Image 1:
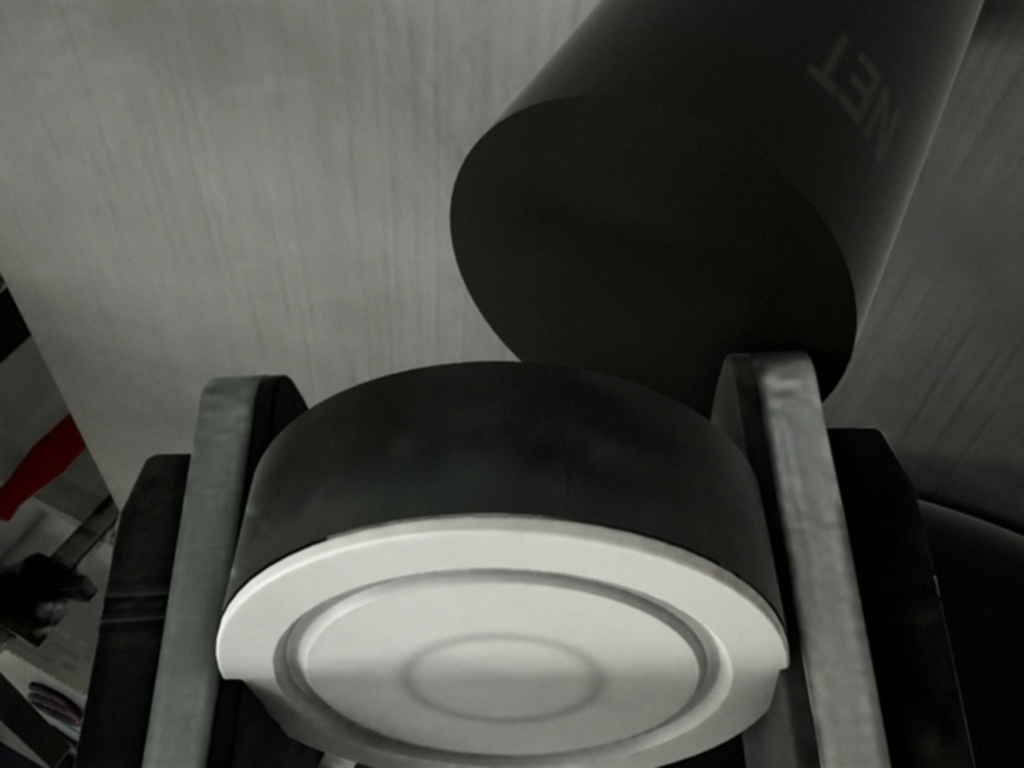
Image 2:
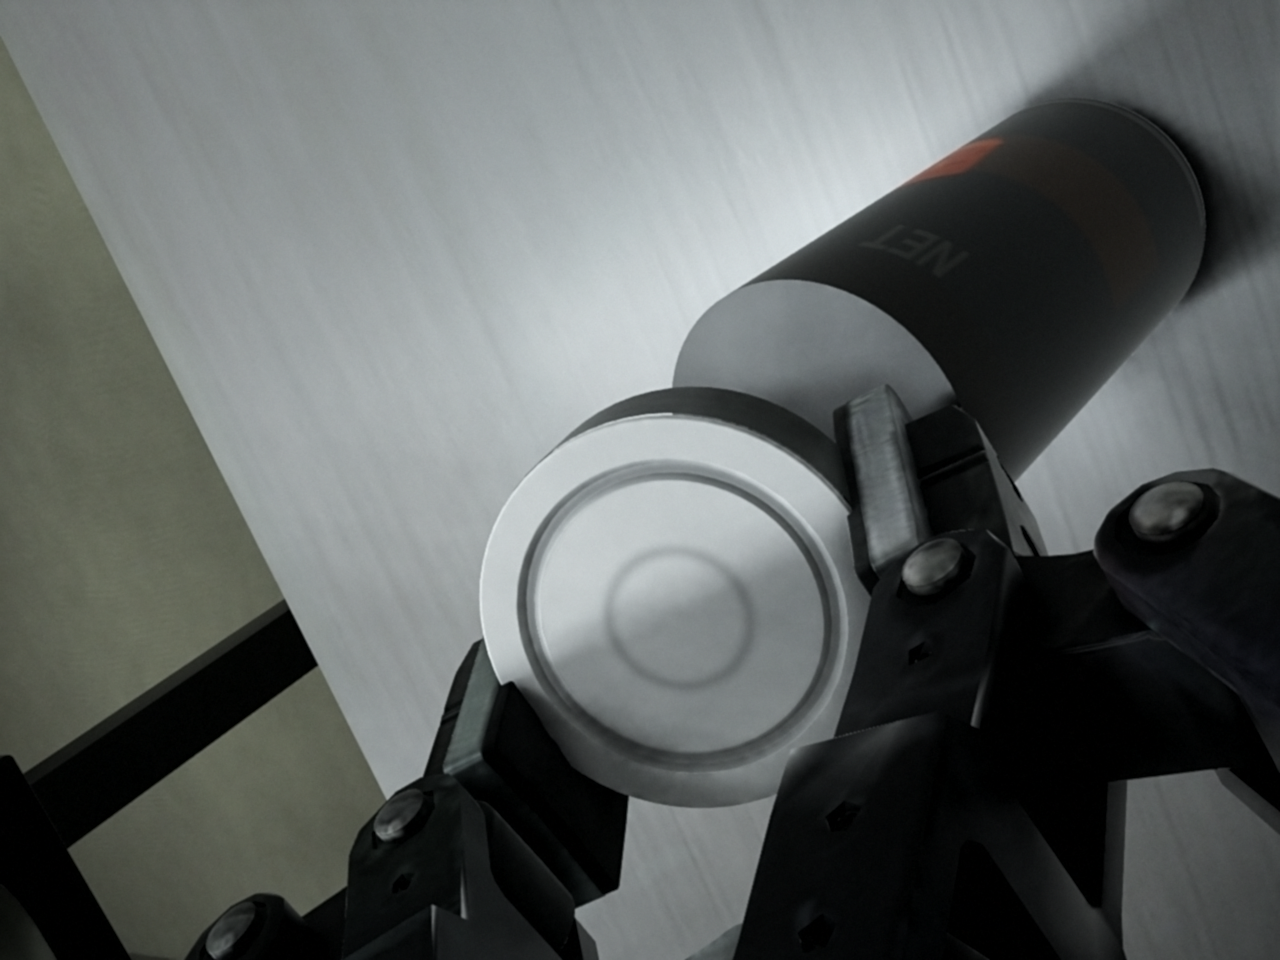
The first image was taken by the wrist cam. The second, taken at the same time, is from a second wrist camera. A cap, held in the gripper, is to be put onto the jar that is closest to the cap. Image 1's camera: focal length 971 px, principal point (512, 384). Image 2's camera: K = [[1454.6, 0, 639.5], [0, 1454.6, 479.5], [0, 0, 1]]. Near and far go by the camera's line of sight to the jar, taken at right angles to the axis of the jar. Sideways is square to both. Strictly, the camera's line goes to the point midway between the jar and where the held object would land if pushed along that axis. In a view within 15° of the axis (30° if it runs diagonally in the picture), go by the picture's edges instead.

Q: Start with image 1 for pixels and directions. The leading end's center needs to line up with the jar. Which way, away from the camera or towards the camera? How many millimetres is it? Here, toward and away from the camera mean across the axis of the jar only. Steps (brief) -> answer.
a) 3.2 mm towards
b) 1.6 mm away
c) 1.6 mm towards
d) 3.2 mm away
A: Image 1: leading end at (506, 531), jar at (636, 292)
Image 2: leading end at (701, 575), jar at (813, 443)
Let g be the gap along the axis, d the offset away from image 1's camera, and s the offset to the right in image 1
s ≈ 0.7 mm
In image 1 it looks 21.8 mm out along the axis: 0.72 g + 0.69 d = 21.8
In image 2 it looks 3.0 mm across the axis (down is positive): 0.82 d + 0.58 s = 3.0
Solving: g = 27.2 mm, d = 3.2 mm
Answer: a

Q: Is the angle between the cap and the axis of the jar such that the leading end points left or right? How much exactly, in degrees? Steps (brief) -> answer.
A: Leading end at (506, 531)
10 mm back along its center line: (503, 647)
If it were straight, that would be at (446, 635)
The difference has a component of 54.7 px right
At about 13.51 px/mm, that's 54.7 / 13.51 = 4.0 mm
Its rear end leans asin(4.0 / 10) = 24° that way, so its leading end points left
Answer: 24° left

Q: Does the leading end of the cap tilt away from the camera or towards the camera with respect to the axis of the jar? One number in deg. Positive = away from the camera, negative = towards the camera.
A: 9
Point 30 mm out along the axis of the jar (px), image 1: (491, 539)
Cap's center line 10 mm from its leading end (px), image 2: (683, 609)
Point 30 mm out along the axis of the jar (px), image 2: (674, 561)
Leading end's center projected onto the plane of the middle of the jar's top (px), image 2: (823, 468)
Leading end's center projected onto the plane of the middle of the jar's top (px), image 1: (631, 315)
